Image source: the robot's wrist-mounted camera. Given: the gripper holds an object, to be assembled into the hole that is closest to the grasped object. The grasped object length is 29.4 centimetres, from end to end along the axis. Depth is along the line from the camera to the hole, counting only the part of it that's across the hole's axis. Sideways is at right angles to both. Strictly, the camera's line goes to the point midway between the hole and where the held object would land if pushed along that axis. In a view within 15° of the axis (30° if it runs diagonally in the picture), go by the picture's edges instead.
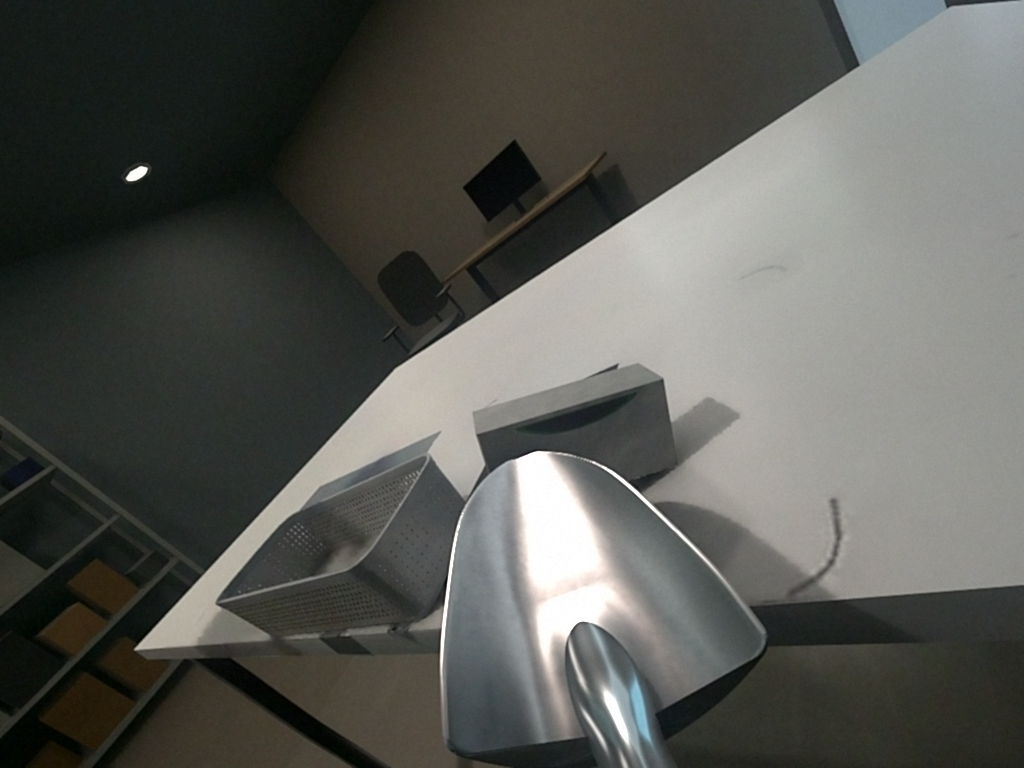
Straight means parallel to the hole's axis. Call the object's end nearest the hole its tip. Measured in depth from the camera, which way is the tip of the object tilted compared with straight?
Toward the camera
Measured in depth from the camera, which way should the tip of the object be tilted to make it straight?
Away from the camera
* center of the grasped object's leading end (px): (521, 456)
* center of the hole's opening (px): (578, 418)
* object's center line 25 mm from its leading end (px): (531, 483)
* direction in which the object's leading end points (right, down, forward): [-0.15, -0.30, 0.94]
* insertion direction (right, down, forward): [-0.13, -0.28, 0.95]
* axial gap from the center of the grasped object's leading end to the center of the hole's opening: 13.6 mm
